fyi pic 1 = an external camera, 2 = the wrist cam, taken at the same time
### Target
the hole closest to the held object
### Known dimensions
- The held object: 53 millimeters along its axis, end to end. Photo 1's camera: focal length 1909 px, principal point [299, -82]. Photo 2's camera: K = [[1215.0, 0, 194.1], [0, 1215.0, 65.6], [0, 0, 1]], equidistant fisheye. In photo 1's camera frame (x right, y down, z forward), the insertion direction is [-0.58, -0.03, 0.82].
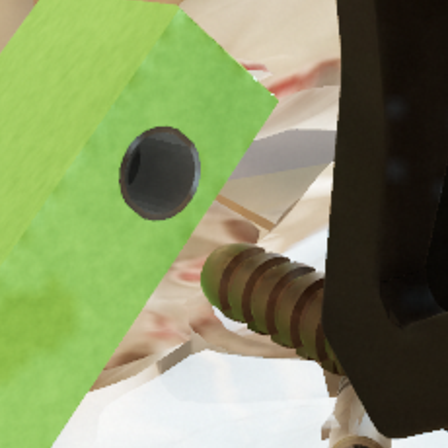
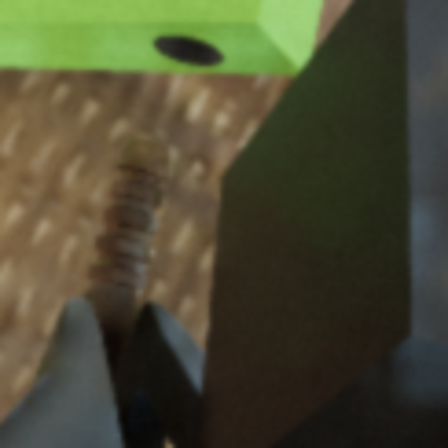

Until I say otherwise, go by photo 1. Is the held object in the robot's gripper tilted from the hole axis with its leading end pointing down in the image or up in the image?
up

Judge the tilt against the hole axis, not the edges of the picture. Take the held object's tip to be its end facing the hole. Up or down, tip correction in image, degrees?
Down 4.2°

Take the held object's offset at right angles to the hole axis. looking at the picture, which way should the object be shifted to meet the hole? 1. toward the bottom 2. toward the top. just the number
2

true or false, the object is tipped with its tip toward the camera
true

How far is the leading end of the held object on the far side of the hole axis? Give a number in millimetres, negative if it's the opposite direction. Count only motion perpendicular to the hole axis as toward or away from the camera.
3.7

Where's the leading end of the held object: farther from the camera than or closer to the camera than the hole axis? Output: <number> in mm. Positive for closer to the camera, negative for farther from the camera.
-3.7
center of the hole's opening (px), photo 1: [160, 173]
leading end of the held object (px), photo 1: [224, 273]
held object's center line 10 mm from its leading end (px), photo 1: [275, 296]
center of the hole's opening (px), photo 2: [188, 51]
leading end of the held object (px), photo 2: [149, 143]
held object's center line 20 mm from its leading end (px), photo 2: [120, 262]
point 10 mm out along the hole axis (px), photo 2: [174, 108]
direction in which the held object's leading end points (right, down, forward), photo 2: [0.23, -0.94, 0.26]
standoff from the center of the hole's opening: 13.6 mm
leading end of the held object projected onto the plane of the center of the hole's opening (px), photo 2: [168, 67]
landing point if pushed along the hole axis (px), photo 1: [163, 253]

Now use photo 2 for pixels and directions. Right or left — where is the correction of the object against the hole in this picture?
Right
